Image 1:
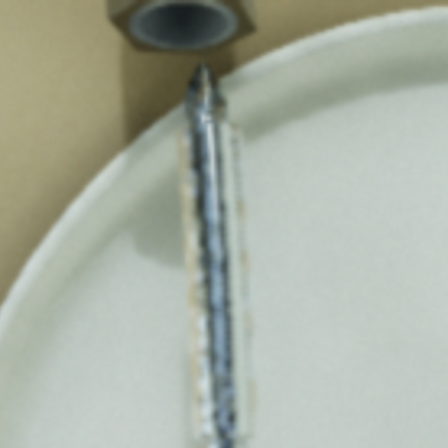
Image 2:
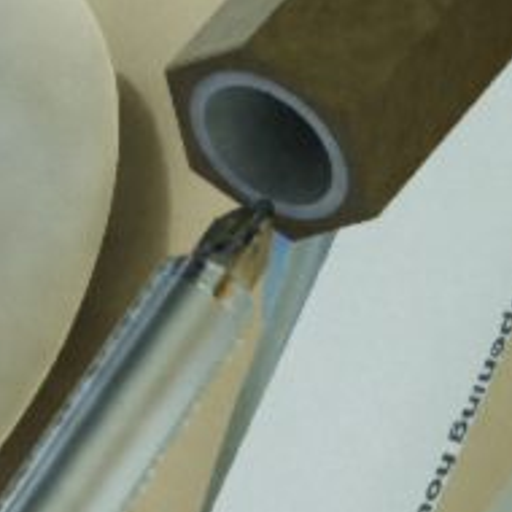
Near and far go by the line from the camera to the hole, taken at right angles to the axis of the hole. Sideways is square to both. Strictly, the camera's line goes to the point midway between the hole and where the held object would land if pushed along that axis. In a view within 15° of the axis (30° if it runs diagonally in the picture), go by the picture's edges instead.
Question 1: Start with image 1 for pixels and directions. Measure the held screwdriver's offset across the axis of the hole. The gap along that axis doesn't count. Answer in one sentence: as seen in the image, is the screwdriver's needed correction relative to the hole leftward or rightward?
Its needed correction is leftward.
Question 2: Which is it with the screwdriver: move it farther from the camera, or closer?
Move it closer to the camera, 2.9 mm.
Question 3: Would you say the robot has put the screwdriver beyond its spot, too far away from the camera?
Yes
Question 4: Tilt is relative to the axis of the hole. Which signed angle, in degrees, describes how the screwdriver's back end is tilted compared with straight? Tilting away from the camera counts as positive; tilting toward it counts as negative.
+6°
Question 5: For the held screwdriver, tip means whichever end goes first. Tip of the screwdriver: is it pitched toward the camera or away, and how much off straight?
Toward, 6°
